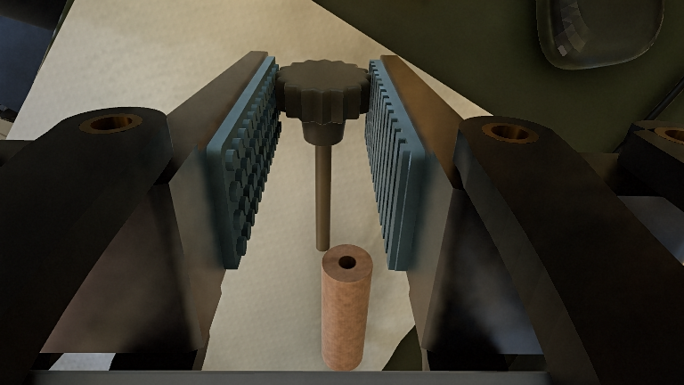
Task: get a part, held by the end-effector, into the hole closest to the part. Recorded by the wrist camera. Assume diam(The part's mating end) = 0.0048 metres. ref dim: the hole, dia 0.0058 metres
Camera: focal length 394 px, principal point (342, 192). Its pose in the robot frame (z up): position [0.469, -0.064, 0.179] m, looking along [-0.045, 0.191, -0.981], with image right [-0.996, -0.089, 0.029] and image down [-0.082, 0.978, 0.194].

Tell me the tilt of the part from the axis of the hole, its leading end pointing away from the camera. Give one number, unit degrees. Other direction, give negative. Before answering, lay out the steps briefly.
Leading end at (322, 247)
50 mm back along its center line: (323, 110)
If it were straight, that would be at (322, 112)
The difference has a component of 2.6 px away from the camera
At about 1.71 px/mm, that's 2.6 / 1.71 = 1.5 mm
Its rear end leans asin(1.5 / 50) = 2° that way, so its leading end points towards the camera
Answer: -2

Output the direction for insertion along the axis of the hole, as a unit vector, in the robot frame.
[-0.06, 0.89, -0.45]

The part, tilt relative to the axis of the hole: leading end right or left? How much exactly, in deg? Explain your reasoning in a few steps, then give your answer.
Leading end at (322, 247)
50 mm back along its center line: (323, 110)
If it were straight, that would be at (322, 112)
The difference has a component of 0.6 px right
At about 3.79 px/mm, that's 0.6 / 3.79 = 0.2 mm
Its rear end leans asin(0.2 / 50) = 0° that way
Answer: 0°

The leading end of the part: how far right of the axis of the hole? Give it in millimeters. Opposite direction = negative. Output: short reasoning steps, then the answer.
Leading end at (322, 247), hole at (347, 262)
Gap along the axis ≈ 4.8 mm
Pushed straight in, it lands at (322, 257)
Its miss has a component of 24.5 px left
Scale that way ≈ 2.89 px/mm
Offset = 24.5 / 2.89 = 8.5 mm
Answer: -8.5

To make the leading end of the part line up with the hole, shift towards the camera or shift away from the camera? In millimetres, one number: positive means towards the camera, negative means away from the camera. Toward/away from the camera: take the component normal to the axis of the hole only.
2.1

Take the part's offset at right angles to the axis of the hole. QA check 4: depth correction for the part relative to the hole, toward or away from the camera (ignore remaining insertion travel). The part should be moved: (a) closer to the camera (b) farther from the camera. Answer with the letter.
a

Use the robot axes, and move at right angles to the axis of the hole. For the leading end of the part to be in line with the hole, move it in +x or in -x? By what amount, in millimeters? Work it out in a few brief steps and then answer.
Move right ≈ 8.5 mm, along [-1.00, -0.06, 0.02]
Move away from the camera ≈ -2.1 mm, along [0.01, -0.45, -0.89]
x: 8.5 × -1.0 + -2.1 × 0.01 = -8.5 mm
Answer: -x, 8.5 mm

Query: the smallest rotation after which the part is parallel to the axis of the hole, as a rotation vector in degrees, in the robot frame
[-2, 0, 0]

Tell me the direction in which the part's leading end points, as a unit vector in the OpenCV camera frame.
[-0.03, 0.81, 0.59]

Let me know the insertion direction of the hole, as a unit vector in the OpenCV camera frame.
[-0.03, 0.79, 0.61]

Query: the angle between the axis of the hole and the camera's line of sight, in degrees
42°

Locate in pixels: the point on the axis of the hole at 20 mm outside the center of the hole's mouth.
(349, 218)

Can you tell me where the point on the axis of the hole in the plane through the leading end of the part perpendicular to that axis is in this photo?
(347, 252)
